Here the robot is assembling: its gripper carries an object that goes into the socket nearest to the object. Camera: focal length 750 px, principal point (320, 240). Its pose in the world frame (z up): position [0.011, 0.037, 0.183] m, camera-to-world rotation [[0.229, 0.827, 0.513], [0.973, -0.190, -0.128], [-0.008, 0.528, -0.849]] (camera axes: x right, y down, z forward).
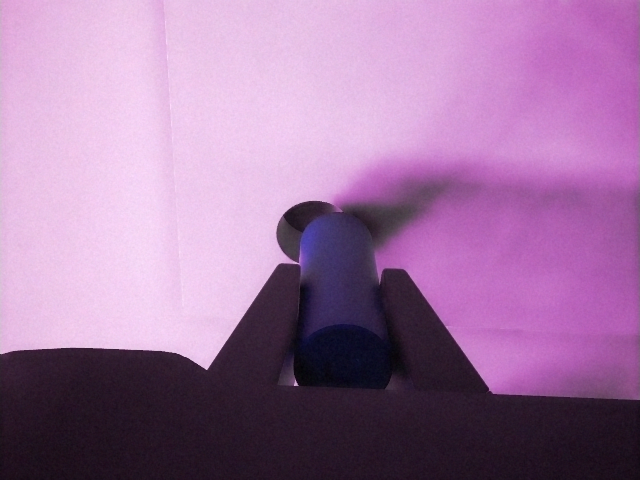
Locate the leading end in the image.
(336, 244)

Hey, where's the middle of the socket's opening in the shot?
(314, 234)

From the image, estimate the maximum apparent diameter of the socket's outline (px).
76 px

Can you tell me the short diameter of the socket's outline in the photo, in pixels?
64 px

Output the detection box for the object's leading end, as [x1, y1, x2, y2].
[300, 211, 372, 277]

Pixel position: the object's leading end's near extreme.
(336, 211)

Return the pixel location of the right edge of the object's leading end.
(372, 244)

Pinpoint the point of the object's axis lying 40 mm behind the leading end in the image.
(341, 339)

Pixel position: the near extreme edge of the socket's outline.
(314, 201)

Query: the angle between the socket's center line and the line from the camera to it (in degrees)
32 deg

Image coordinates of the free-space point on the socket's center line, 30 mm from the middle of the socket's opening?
(312, 318)

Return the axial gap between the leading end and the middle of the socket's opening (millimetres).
5 mm

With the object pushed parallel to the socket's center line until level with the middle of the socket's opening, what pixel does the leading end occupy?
(336, 233)

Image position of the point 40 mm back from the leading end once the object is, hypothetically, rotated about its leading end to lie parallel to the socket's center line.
(338, 369)

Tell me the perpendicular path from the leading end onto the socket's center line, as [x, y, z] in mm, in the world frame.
[-0.8, -4.6, 0.0]

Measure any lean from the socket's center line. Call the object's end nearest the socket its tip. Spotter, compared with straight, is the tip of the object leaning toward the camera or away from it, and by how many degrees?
Away from the camera, 9°

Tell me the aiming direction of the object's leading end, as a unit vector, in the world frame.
[0.15, -0.05, -0.99]

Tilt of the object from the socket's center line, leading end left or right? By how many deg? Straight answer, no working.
left, 1 deg

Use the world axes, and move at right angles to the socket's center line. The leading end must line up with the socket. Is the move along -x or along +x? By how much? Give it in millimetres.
-x, 1 mm

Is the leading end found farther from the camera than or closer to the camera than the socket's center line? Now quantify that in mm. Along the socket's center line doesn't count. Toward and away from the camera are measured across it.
0 mm
